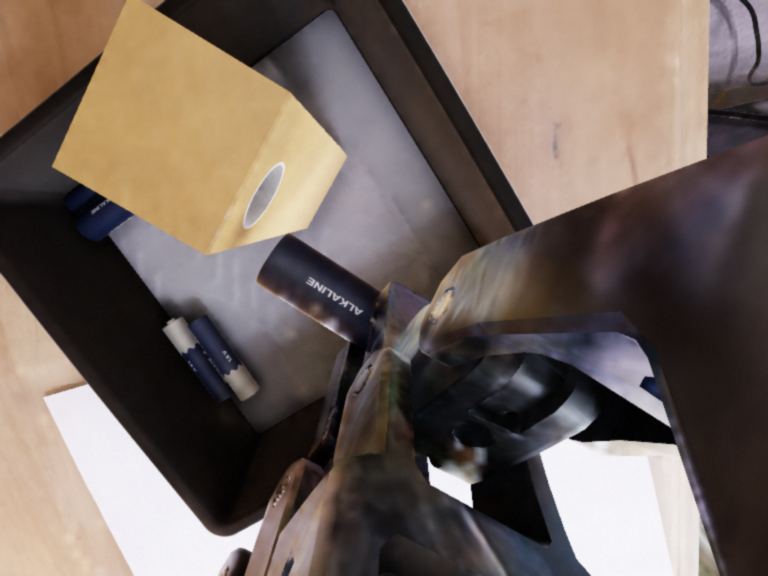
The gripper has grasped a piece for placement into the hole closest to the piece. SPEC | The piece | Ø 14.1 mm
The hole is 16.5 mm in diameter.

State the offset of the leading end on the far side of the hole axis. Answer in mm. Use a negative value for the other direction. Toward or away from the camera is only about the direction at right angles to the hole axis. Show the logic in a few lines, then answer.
Leading end at (271, 257), hole at (264, 196)
Gap along the axis ≈ 9.1 mm
Pushed straight in, it lands at (237, 237)
Its miss has a component of 2.4 px towards the camera
Scale that way ≈ 1.06 px/mm
Offset = 2.4 / 1.06 = 2.3 mm
Final answer: -2.3
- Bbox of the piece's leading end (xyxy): [254, 232, 288, 282]
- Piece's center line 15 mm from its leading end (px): (326, 291)
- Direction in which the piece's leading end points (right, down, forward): [-0.84, -0.54, -0.11]
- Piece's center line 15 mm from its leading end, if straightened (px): (327, 289)
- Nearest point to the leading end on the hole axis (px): (298, 215)
